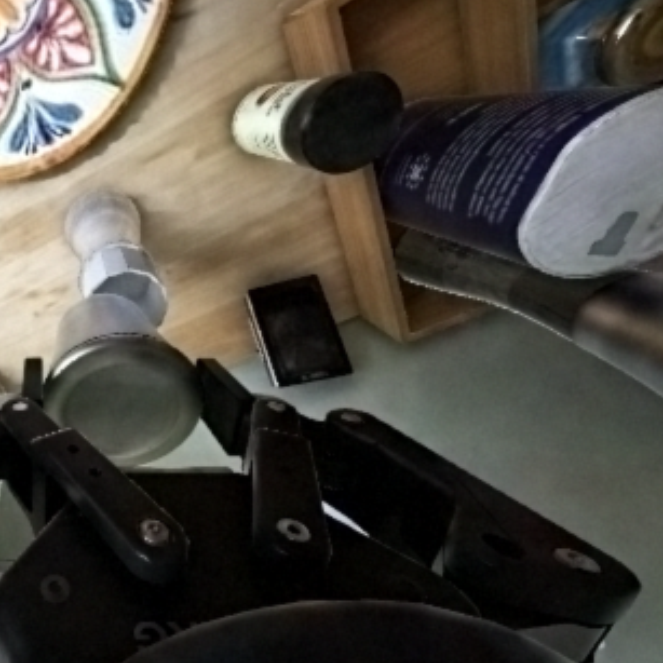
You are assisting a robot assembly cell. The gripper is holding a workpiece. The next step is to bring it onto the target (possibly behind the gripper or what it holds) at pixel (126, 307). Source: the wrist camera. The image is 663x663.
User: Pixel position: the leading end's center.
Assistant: (101, 334)

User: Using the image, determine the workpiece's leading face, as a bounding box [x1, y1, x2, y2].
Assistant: [56, 293, 147, 372]

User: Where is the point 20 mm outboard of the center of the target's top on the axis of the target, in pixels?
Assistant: (132, 325)

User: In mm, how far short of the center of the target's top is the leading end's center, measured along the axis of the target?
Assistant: Can't tell exactly at this size: roughly 0 to 12 mm. A closer look would help.

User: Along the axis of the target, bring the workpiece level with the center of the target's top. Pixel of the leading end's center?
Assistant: (101, 331)

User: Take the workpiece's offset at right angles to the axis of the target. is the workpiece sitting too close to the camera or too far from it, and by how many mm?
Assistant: too far from the camera, 10 mm

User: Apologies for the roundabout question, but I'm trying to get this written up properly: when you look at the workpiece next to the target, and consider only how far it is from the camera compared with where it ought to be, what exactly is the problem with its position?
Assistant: It's too far from the camera

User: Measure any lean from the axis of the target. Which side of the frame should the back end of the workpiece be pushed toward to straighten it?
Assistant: Left

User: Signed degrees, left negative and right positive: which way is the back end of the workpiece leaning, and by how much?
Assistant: +2°
